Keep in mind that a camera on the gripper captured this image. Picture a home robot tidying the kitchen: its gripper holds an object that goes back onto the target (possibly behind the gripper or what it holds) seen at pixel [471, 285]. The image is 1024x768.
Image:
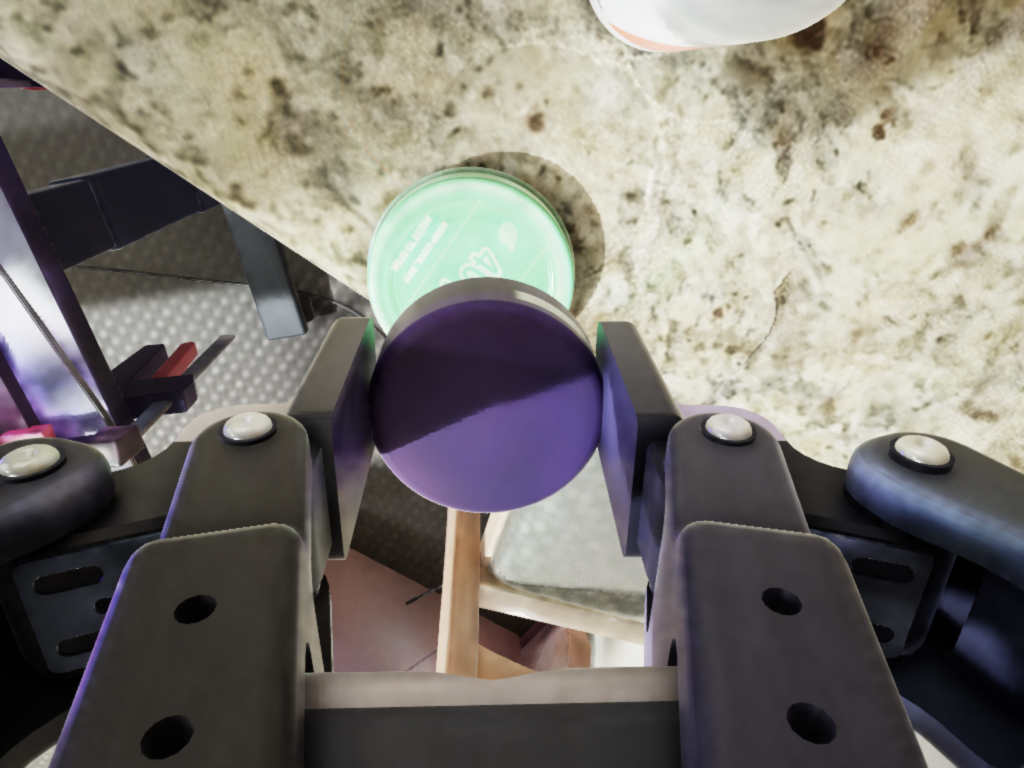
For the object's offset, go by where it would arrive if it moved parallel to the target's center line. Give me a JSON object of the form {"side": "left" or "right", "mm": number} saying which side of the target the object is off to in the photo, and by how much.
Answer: {"side": "right", "mm": 4.3}
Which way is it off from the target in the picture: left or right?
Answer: Right
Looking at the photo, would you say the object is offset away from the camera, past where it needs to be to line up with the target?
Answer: No
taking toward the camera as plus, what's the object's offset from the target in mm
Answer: +12.8 mm
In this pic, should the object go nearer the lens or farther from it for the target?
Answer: Farther
